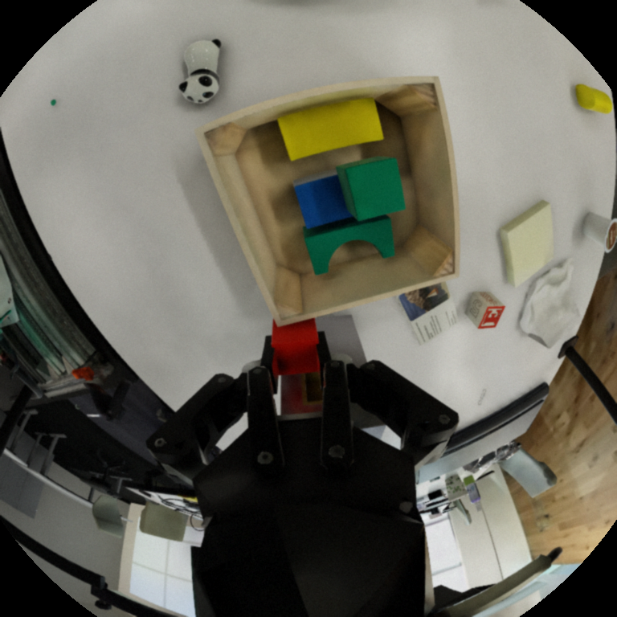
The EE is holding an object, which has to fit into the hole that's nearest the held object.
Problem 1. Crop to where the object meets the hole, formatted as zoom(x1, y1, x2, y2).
zoom(210, 270, 400, 460)
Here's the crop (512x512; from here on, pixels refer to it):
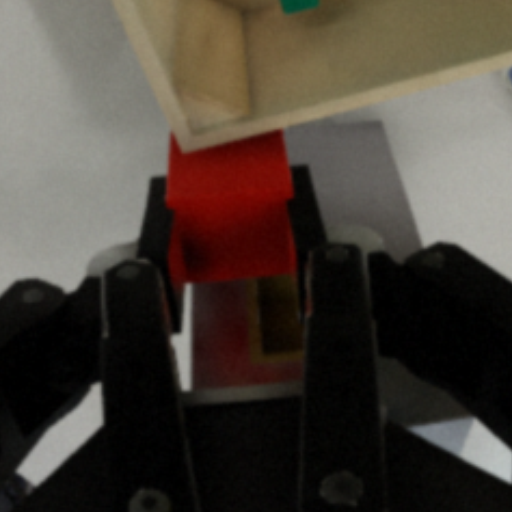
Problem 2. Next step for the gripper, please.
Swing the object's back end 5° to the near side, pivoting on its leading end. Move the object 19.6 mm right and 11.4 mm to the near side. Then push it straight in.
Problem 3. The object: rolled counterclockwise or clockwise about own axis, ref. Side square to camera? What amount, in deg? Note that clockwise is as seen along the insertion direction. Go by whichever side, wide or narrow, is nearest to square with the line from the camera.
1° clockwise
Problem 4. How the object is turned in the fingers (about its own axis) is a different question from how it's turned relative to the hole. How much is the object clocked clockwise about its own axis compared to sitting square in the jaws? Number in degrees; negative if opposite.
0
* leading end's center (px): (236, 241)
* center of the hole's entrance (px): (312, 301)
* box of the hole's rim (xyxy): [253, 253, 378, 354]
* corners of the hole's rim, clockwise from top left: (253, 263), (358, 253), (378, 342), (260, 354)
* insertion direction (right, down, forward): [0.05, 0.82, 0.58]
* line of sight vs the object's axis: 48°
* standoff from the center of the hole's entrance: 13.9 mm
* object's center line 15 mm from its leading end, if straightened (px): (231, 201)
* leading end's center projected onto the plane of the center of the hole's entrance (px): (240, 275)
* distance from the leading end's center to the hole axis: 22.7 mm
